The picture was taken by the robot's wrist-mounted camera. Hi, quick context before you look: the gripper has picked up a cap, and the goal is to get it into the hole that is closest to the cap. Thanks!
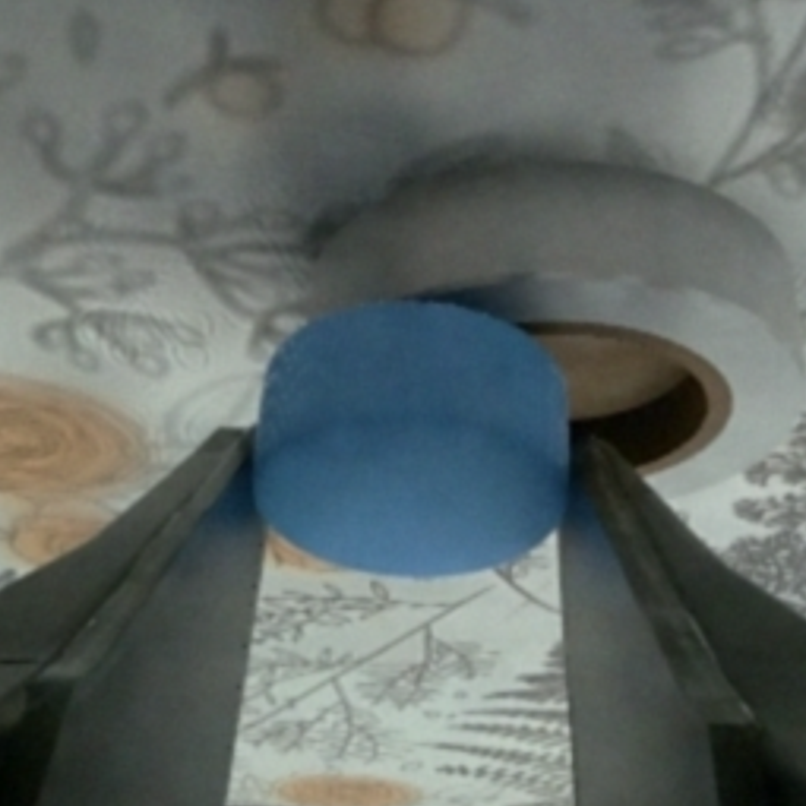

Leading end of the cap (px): (414, 393)
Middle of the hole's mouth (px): (551, 414)
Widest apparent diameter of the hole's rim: 312 px
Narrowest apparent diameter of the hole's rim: 145 px
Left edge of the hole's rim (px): (396, 413)
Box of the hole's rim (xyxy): [396, 334, 708, 480]
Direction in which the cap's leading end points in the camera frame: [0.04, -0.76, 0.65]
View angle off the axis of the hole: 62°
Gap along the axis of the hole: 4.1 mm
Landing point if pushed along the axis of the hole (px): (415, 361)
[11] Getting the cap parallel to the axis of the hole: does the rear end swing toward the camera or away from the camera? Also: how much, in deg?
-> Away, 7°
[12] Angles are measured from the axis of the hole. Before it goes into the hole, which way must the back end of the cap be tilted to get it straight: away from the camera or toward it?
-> The back end must be tilted 7° away from the camera.
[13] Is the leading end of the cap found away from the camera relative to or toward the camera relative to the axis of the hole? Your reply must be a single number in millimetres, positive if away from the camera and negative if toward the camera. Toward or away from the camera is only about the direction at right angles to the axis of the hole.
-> -12.1
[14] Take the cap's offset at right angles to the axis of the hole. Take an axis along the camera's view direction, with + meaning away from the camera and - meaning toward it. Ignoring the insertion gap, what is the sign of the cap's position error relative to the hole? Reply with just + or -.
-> -
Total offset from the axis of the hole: 19.5 mm
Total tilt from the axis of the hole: 7°
